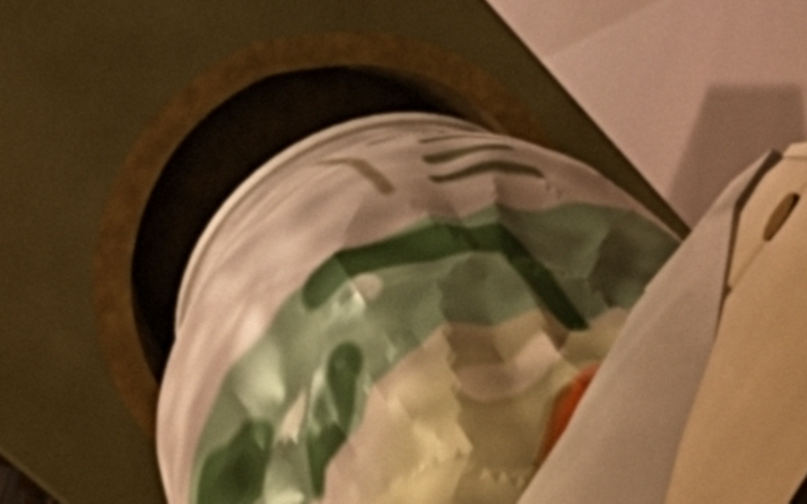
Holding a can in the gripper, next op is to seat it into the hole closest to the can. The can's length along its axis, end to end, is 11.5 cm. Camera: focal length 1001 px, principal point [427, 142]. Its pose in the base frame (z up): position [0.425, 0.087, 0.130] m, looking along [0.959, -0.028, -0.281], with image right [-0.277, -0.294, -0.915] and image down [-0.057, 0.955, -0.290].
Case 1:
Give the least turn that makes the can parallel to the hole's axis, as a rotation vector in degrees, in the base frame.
[0, 13, 17]

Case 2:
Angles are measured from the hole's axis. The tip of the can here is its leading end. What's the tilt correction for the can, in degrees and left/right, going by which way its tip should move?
7° right

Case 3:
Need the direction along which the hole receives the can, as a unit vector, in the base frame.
[1.00, 0.00, 0.00]

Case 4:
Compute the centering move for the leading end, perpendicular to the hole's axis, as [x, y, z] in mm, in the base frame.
[0.0, -0.1, -0.4]

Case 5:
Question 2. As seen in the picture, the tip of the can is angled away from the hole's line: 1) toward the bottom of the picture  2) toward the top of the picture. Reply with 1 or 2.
2

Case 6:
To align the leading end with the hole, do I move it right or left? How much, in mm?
right, 0.4 mm

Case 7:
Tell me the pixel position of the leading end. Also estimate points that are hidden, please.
[380, 299]

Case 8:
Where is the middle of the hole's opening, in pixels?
[354, 273]

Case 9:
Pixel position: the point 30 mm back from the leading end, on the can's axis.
[470, 439]

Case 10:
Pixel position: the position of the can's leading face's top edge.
[405, 110]

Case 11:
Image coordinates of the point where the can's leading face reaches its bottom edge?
[358, 461]

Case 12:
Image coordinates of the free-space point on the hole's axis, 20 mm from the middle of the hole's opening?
[385, 301]

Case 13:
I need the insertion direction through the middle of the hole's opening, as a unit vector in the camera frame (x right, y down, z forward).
[-0.28, -0.06, 0.96]

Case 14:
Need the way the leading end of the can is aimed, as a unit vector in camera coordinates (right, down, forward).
[-0.37, -0.39, 0.84]

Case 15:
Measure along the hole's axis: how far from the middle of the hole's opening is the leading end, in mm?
18.8 mm

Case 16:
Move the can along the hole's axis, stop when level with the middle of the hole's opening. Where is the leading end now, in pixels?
[351, 273]

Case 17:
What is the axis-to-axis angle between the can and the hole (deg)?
21°
